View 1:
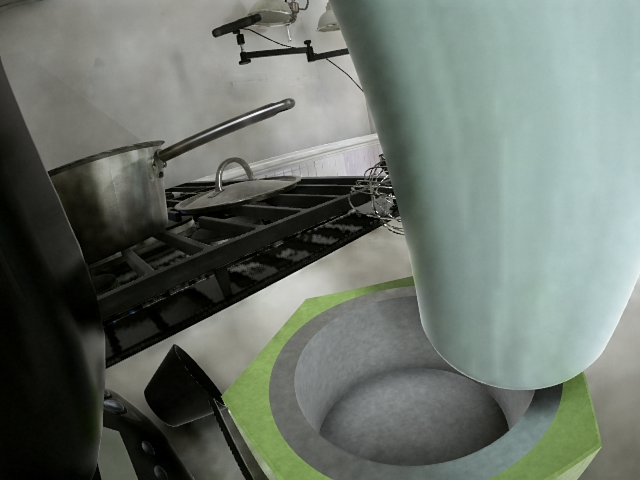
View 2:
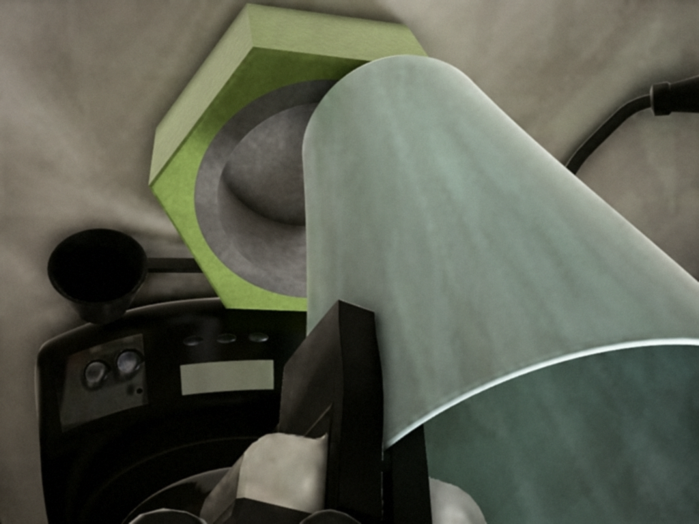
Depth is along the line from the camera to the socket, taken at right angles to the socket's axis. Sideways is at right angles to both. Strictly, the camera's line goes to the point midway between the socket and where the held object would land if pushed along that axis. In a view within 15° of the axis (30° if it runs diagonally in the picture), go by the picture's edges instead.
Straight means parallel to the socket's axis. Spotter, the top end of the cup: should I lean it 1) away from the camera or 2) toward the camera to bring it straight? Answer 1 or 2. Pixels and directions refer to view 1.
1

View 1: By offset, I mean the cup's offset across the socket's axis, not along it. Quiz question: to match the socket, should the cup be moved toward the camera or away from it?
Toward it

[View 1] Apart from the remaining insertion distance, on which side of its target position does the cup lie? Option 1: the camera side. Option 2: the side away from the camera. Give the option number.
2

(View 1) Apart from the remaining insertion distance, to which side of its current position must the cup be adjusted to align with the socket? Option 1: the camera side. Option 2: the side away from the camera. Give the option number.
1

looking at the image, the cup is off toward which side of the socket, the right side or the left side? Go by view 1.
the right side

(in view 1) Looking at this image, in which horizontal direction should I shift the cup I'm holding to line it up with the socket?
To the left.
